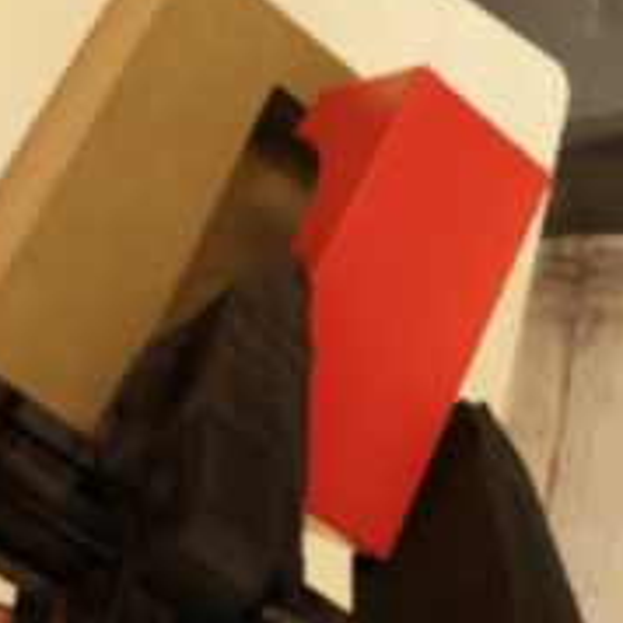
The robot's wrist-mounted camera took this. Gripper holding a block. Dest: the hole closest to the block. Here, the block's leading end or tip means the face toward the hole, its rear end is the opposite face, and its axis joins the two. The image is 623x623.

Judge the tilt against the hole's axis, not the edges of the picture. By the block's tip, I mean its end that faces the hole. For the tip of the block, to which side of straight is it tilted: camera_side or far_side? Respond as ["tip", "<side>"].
["tip", "far_side"]

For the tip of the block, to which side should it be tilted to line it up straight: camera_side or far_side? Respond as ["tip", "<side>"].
["tip", "camera_side"]

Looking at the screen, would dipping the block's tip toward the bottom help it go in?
Yes

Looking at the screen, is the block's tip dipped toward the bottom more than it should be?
No

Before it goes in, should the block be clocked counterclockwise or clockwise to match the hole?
counterclockwise

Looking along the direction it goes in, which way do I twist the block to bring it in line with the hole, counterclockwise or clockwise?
Twist it 3° counterclockwise.

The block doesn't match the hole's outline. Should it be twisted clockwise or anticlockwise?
anticlockwise
